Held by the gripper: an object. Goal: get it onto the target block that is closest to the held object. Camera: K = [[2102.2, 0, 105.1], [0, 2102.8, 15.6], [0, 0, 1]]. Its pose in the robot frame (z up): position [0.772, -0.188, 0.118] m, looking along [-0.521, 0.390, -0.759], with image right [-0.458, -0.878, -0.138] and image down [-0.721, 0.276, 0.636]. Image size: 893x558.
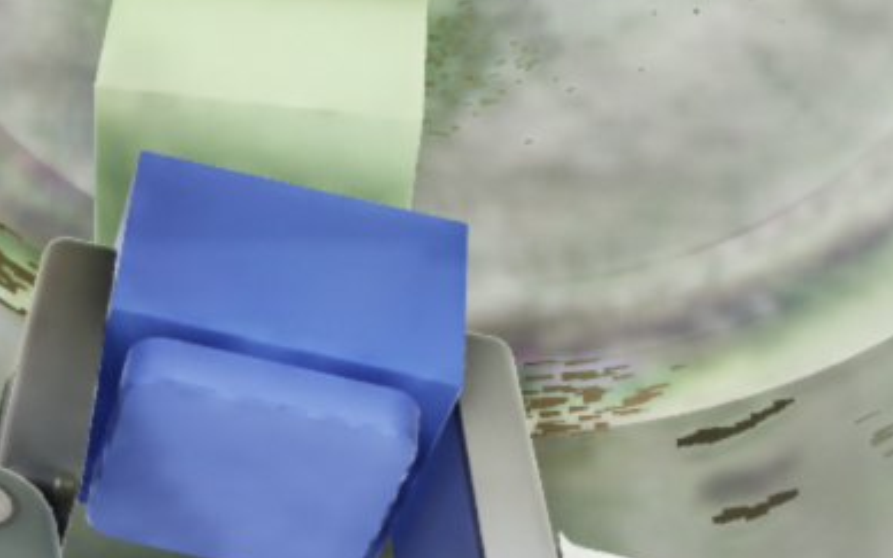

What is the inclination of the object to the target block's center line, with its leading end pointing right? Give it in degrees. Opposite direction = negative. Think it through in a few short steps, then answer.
Leading end at (268, 286)
20 mm back along its center line: (248, 455)
If it were straight, that would be at (251, 446)
The difference has a component of 2.1 px left
At about 10.95 px/mm, that's 2.1 / 10.95 = 0.2 mm
Its back end leans asin(0.2 / 20) = 1° that way, so its leading end points right
=> +1

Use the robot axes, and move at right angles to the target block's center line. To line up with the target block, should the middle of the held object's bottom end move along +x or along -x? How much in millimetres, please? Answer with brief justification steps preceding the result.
Move right ≈ -2.7 mm, along [-0.49, -0.87, 0.00]
Move farther from the camera ≈ -2.5 mm, along [-0.87, 0.49, 0.00]
x: -2.7 × -0.49 + -2.5 × -0.87 = 3.5 mm
=> +x, 3.5 mm

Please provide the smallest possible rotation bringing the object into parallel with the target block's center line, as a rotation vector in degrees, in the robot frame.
[3, 3, 0]

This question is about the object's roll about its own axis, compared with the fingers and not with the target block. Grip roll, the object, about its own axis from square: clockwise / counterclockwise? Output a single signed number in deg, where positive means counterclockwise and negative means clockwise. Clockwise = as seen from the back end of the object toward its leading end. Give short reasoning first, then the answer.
Across its leading end, its midline runs from (112, 251) to (424, 321)
Square in the fingers, that would run from (113, 248) to (423, 323)
So it's rolled about 1° counterclockwise
=> +1

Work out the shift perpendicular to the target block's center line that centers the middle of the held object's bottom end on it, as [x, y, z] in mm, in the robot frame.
[3.5, 1.1, 0.0]

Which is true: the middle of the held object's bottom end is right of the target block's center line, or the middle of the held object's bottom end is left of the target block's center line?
right

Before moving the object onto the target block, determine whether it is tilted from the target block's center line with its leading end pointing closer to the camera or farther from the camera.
closer

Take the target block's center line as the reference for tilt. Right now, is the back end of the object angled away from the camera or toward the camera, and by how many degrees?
Away from the camera, 4 degrees

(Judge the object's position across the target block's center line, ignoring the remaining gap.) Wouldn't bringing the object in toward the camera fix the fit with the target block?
Yes

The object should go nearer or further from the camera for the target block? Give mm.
Nearer, 2.5 mm.

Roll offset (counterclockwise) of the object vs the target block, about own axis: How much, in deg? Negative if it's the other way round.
-9

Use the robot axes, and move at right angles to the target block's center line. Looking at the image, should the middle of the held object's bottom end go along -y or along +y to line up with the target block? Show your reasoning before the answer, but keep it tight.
Move right ≈ -2.7 mm, along [-0.49, -0.87, 0.00]
Move farther from the camera ≈ -2.5 mm, along [-0.87, 0.49, 0.00]
y: -2.7 × -0.87 + -2.5 × 0.49 = 1.1 mm
=> +y

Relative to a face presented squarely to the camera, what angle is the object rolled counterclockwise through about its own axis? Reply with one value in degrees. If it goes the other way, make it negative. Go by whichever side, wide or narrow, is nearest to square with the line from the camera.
-8

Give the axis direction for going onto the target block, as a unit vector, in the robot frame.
[0.00, 0.00, -1.00]

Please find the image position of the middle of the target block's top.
(248, 218)

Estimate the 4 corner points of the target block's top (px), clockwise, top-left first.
(93, 83), (425, 117), (392, 342), (90, 308)

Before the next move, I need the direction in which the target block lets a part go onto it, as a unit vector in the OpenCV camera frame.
[0.14, -0.64, 0.76]

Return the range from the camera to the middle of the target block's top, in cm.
21.2 cm

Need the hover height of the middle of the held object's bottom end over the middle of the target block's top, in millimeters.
6.5 mm

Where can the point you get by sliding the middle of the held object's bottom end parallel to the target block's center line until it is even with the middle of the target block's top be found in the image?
(273, 239)

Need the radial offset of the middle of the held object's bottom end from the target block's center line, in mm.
3.7 mm
